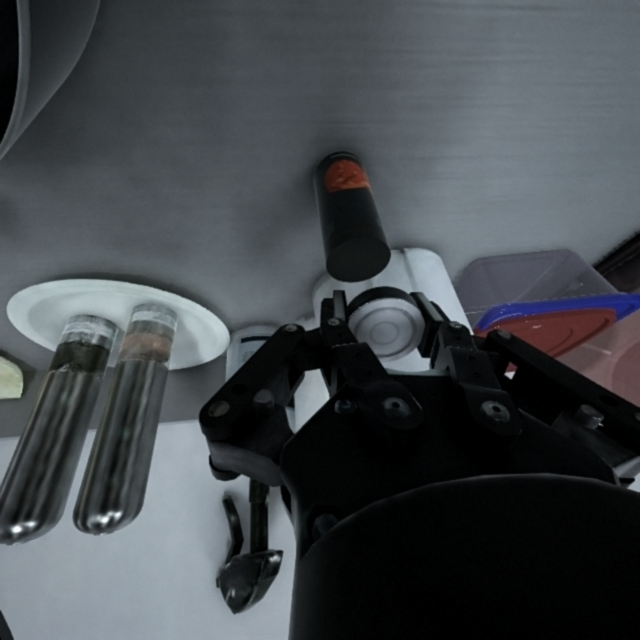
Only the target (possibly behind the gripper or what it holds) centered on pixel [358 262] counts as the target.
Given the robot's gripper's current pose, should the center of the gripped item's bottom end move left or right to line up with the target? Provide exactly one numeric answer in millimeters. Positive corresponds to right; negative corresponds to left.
-4.7
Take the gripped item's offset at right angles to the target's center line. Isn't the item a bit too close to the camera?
No
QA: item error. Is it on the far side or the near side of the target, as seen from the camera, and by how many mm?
Far side, 1.8 mm
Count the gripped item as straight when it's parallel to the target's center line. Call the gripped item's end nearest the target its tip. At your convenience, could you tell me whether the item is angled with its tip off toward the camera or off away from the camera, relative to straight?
Away
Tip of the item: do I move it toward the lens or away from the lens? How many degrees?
Toward the lens, 26°
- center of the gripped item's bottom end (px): (380, 319)
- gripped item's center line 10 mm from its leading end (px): (383, 330)
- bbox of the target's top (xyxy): [325, 237, 390, 282]
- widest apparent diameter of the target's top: 66 px
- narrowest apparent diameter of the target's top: 43 px
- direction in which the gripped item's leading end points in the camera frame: [0.01, -0.57, 0.82]
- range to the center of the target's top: 17.8 cm
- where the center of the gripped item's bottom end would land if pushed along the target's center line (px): (366, 262)
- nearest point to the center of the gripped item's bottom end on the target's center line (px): (371, 319)
